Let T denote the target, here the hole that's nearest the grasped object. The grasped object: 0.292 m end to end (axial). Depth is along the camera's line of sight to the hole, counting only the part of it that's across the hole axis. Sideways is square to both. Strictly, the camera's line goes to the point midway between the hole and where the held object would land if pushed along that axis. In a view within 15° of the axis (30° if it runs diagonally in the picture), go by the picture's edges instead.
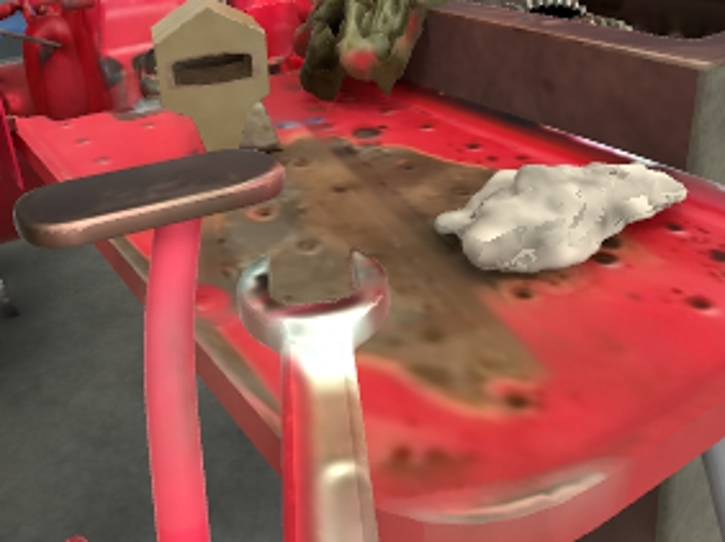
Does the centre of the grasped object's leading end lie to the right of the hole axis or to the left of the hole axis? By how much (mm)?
Right, 3.6 mm

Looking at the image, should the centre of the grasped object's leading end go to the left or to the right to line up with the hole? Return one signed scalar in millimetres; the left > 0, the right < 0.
3.6

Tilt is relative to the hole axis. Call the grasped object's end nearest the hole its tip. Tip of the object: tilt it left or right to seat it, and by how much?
Left by 11°

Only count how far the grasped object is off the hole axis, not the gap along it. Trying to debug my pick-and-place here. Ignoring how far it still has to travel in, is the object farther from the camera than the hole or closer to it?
Closer

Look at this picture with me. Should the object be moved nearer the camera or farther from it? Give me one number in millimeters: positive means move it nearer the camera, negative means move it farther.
-3.2 mm

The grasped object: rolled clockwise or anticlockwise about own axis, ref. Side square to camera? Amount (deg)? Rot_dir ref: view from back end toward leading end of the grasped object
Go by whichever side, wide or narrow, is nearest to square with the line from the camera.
Anticlockwise, 1°
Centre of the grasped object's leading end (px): [310, 261]
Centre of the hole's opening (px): [213, 69]

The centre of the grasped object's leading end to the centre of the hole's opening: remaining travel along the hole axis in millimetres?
Can't tell exactly from this far: probably 176 to 215 mm. A closer look would help.
